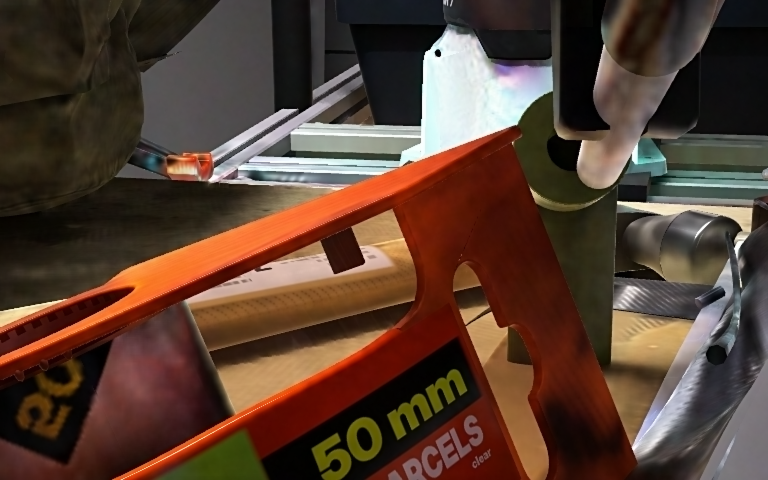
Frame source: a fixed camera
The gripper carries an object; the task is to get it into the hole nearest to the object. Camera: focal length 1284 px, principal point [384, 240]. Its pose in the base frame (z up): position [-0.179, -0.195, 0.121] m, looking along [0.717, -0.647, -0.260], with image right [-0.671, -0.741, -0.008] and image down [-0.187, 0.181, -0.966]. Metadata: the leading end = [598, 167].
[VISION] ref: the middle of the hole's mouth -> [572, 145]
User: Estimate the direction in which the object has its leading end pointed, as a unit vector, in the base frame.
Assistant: [0.62, -0.72, -0.31]
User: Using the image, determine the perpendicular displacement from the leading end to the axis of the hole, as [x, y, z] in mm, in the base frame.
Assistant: [4.1, 2.0, 4.6]
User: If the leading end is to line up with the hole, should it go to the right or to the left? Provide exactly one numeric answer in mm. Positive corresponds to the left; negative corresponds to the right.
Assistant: 4.3
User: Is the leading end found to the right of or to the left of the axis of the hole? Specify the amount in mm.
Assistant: 4.3 mm right
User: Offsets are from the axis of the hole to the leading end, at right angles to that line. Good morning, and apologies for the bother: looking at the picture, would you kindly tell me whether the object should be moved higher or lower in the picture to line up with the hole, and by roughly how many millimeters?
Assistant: Higher, by 4.9 mm
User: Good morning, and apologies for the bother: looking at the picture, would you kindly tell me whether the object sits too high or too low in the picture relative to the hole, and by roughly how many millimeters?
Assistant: Too low, by 4.9 mm
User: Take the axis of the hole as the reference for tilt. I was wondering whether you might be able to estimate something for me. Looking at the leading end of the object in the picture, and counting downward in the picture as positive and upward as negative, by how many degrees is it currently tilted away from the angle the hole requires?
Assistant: +1.5°
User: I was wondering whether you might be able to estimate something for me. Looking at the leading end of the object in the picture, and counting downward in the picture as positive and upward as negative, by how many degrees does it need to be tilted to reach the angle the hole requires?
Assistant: -1.5°
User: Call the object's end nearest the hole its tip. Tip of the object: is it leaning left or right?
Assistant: Right.
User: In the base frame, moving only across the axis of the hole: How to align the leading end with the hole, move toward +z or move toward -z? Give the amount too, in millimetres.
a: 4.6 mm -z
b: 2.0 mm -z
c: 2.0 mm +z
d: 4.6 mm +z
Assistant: d
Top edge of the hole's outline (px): [572, 120]
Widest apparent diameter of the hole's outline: 52 px
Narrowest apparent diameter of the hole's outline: 50 px
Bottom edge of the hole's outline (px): [572, 171]
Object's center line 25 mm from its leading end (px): [604, 151]
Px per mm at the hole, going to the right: 5.2
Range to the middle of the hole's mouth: 25.2 cm
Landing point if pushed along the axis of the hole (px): [595, 170]
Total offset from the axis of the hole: 6.5 mm
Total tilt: 2.9 degrees
